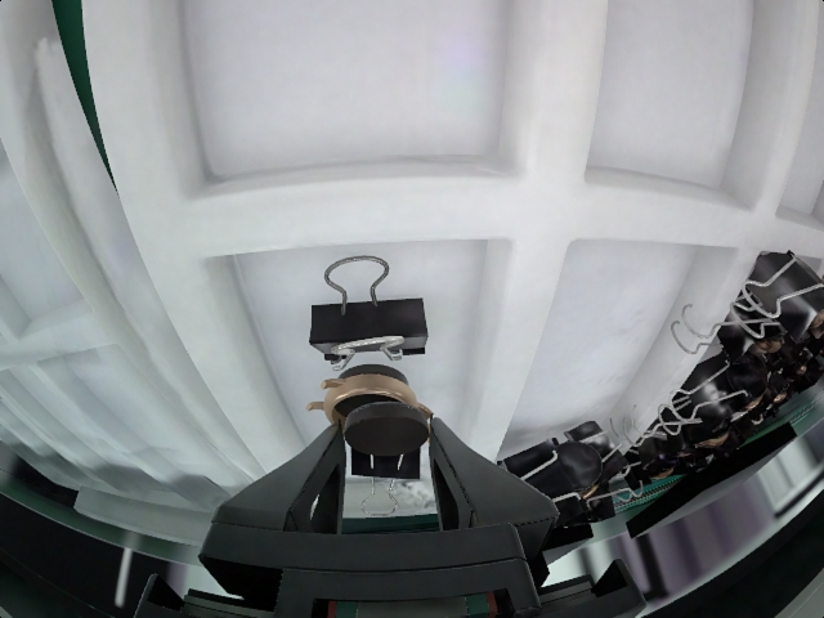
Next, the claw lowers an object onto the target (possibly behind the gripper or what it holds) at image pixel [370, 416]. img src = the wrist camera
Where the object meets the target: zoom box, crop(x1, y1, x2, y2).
crop(300, 290, 500, 490)
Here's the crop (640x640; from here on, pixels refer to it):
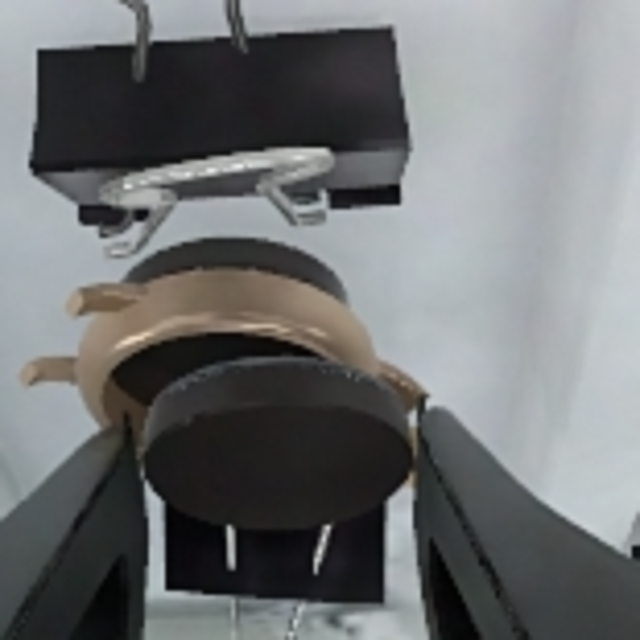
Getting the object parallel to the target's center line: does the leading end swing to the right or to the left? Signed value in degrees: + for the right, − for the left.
0
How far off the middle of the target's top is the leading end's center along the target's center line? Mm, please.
6.9 mm
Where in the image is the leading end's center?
[276, 427]
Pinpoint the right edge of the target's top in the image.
[370, 402]
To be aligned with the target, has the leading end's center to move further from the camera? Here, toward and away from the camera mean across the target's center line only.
yes
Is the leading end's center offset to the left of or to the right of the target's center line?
right
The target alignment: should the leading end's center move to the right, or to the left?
left
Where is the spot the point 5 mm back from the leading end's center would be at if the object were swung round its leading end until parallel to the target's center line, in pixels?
[278, 460]
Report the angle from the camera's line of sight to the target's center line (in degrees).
57°
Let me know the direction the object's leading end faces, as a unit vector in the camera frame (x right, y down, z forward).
[-0.07, -0.65, 0.76]
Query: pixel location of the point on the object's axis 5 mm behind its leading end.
[278, 460]
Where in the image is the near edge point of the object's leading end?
[277, 354]
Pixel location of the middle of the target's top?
[226, 405]
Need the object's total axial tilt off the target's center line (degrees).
1°
